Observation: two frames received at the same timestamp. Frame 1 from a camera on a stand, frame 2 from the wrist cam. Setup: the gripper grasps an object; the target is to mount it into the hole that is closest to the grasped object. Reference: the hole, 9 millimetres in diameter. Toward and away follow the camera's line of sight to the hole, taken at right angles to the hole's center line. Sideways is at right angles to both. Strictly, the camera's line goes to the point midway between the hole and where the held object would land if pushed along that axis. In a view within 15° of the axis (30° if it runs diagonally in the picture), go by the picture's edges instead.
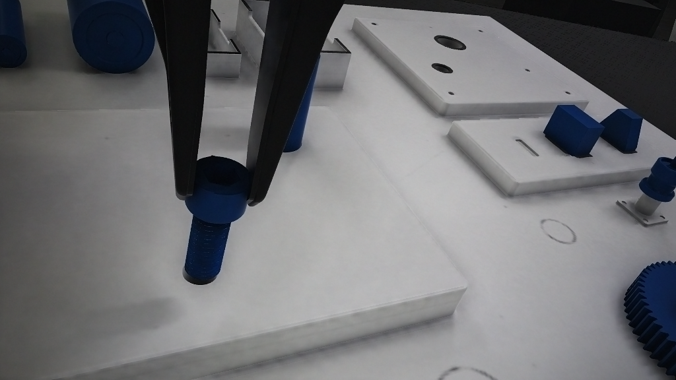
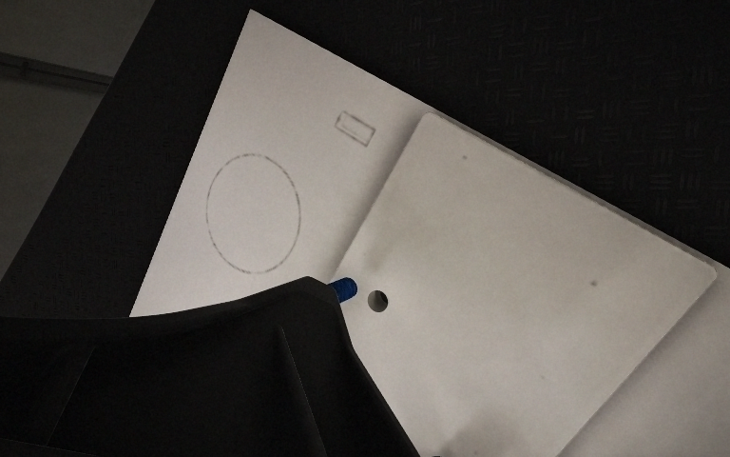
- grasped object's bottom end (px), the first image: [202, 267]
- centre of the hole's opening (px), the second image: [377, 301]
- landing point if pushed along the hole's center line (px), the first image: [198, 302]
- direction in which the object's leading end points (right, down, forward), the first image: [-0.30, 0.76, 0.58]
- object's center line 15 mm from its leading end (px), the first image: [212, 221]
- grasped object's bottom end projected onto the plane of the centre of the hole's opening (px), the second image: [361, 281]

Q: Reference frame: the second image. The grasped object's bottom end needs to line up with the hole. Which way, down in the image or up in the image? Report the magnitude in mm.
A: 10.1 mm down

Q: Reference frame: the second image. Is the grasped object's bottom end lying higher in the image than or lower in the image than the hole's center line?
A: higher
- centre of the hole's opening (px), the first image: [200, 271]
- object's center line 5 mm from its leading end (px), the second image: [341, 290]

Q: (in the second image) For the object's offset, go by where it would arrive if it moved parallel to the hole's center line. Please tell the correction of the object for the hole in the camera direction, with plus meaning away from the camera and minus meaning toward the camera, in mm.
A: -2.4 mm

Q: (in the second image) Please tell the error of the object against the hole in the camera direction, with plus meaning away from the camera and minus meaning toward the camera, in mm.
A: +2.4 mm
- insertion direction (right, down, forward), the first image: [-0.23, 0.78, 0.58]

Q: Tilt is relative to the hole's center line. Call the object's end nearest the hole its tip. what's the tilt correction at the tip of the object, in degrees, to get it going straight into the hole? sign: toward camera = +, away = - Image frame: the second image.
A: -4°

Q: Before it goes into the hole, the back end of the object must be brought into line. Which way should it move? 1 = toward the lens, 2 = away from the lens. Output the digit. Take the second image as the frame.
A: 1
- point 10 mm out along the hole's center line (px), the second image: [367, 307]
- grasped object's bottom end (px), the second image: [348, 287]
